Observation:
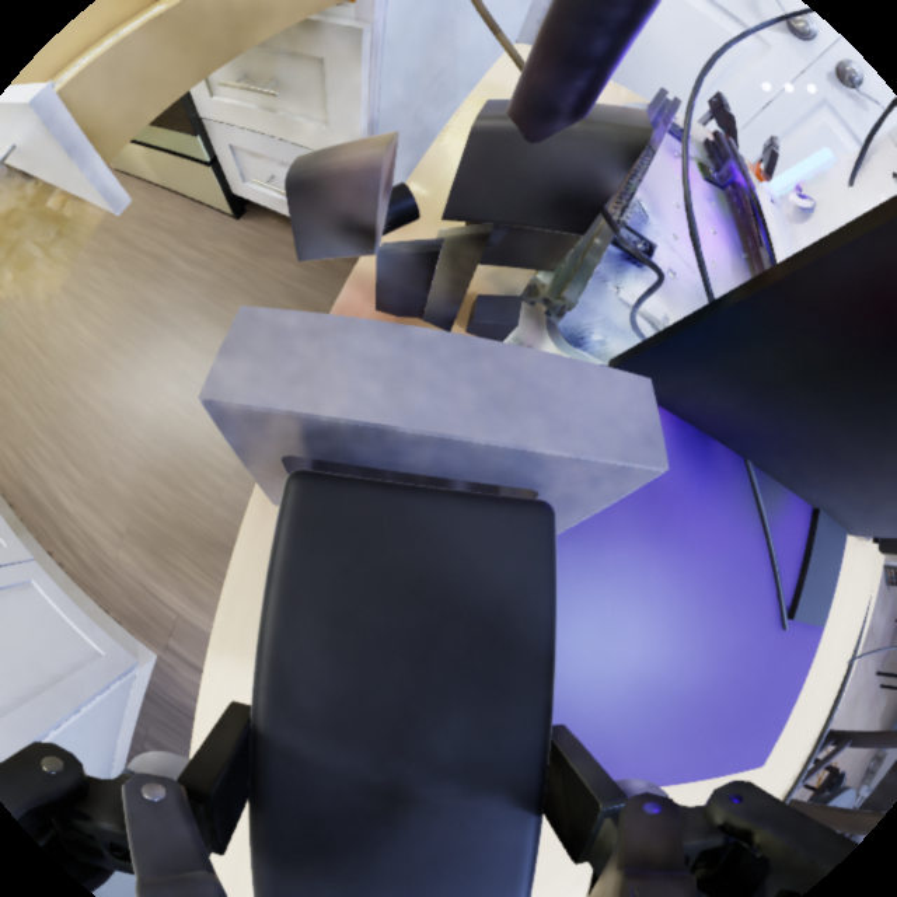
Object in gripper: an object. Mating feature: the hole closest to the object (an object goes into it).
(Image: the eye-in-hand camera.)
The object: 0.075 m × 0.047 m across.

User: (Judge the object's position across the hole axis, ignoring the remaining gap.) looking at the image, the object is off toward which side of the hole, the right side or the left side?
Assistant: the right side
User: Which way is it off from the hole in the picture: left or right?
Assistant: Right
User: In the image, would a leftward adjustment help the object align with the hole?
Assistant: Yes
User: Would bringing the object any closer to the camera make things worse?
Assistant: Yes
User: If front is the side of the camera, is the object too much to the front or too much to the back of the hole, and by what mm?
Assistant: Too much to the front, 6 mm.
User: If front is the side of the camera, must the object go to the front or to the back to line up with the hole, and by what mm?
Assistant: To the back, 6 mm.
